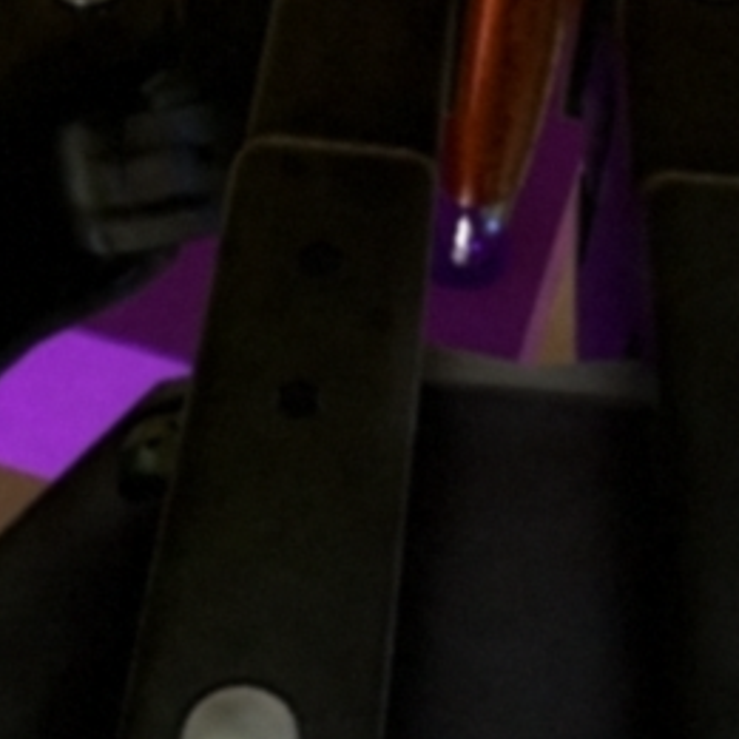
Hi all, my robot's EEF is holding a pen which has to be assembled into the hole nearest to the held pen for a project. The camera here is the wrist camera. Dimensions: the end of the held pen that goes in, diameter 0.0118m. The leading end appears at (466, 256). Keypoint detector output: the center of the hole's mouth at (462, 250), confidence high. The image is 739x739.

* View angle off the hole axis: 39°
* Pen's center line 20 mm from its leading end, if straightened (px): (482, 142)
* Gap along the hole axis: 5 mm
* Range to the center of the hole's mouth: 21.4 cm

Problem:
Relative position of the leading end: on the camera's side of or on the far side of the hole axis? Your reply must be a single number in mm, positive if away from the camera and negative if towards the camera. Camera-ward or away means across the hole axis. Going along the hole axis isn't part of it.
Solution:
-5

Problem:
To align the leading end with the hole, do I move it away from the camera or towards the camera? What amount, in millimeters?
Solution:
5 mm away
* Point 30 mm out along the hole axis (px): (487, 77)
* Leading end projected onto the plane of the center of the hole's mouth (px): (462, 280)

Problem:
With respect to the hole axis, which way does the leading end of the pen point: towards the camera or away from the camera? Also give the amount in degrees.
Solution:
1° away
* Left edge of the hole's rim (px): (412, 242)
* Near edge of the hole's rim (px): (456, 289)
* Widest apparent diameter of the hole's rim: 101 px
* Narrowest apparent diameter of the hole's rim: 78 px
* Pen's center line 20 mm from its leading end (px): (482, 145)
